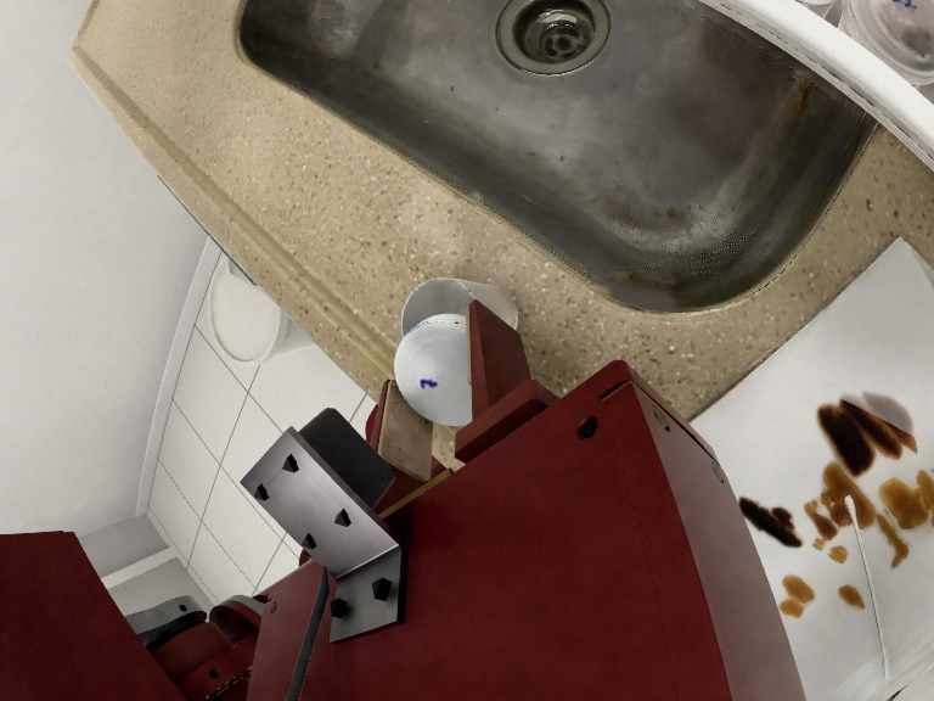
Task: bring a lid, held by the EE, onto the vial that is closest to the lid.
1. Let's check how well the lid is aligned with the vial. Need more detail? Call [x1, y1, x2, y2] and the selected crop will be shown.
[300, 230, 570, 500]
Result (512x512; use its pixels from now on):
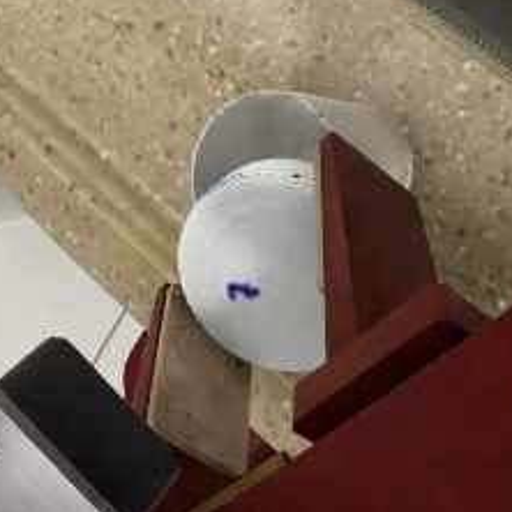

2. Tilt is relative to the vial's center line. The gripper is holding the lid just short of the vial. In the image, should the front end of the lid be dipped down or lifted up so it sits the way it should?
down

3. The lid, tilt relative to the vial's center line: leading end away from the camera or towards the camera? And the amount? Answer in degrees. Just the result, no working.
away, 3°

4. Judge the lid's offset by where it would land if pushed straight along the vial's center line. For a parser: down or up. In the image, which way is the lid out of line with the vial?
down

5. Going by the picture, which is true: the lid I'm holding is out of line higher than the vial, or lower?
lower

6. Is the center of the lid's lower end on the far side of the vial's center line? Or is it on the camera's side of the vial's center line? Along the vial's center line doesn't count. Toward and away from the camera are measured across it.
camera's side

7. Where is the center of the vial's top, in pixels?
[265, 181]

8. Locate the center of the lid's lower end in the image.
[291, 258]

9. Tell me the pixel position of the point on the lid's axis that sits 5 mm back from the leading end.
[282, 267]

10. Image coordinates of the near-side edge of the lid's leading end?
[388, 236]

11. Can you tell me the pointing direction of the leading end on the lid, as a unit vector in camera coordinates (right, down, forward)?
[0.30, -0.33, 0.89]

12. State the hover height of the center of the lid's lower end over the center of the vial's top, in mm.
7.5 mm

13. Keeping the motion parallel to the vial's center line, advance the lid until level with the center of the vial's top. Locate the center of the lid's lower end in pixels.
[306, 253]

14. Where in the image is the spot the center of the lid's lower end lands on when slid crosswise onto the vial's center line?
[248, 183]
